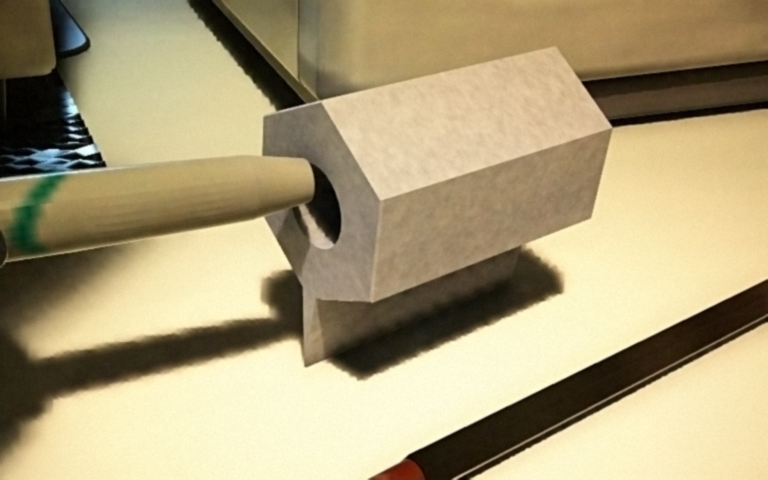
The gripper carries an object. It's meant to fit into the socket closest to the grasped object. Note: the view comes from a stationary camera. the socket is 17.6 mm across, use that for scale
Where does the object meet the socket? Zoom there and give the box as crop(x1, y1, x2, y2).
crop(150, 0, 480, 330)
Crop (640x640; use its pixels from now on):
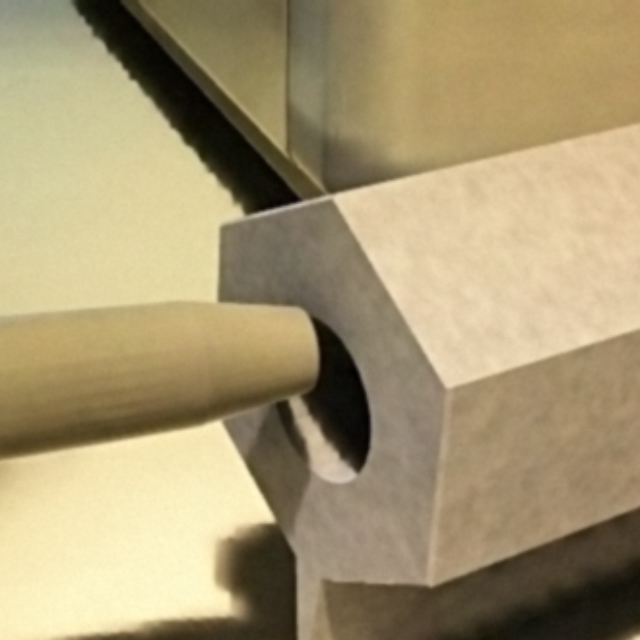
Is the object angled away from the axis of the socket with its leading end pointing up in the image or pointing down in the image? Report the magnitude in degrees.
8° down
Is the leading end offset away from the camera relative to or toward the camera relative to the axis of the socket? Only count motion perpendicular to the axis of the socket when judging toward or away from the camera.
Toward
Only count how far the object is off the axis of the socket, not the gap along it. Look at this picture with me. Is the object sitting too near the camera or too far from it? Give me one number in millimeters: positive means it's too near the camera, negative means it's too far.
+4.0 mm
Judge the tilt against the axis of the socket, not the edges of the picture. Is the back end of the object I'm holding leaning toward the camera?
No.
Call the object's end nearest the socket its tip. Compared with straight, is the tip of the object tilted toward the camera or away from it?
The tip is tilted 10° toward the camera.
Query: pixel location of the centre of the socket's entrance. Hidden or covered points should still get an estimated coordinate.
(319, 399)
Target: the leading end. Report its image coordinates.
(304, 349)
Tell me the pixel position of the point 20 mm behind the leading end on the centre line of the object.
(108, 374)
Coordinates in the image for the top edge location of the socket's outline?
(294, 315)
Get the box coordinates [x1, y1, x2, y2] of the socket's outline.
[271, 314, 370, 482]
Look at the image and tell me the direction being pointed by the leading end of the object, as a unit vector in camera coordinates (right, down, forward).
[0.90, -0.15, 0.41]
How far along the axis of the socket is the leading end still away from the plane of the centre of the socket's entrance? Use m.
0.0023 m
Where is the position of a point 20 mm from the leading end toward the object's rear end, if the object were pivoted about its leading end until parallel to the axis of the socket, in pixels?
(127, 399)
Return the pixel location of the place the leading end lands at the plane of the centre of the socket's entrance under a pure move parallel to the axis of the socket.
(324, 343)
